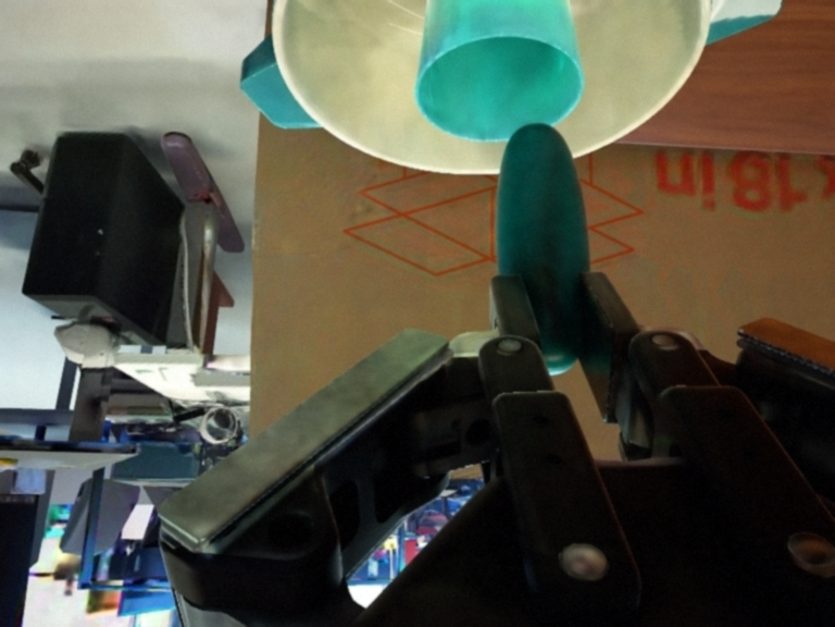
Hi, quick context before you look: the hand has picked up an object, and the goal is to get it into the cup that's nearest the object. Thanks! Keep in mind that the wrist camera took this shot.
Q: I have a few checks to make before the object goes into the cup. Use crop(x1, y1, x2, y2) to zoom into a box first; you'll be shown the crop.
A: crop(320, 0, 730, 410)
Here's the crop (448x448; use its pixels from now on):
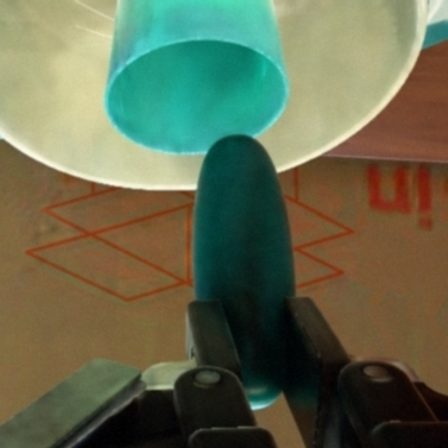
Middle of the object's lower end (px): (234, 141)
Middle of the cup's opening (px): (195, 102)
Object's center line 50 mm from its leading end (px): (245, 322)
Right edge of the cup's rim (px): (285, 94)
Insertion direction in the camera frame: [0.01, -0.94, 0.33]
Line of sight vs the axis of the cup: 53 degrees
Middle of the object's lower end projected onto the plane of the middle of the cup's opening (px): (232, 99)
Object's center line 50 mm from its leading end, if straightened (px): (243, 322)
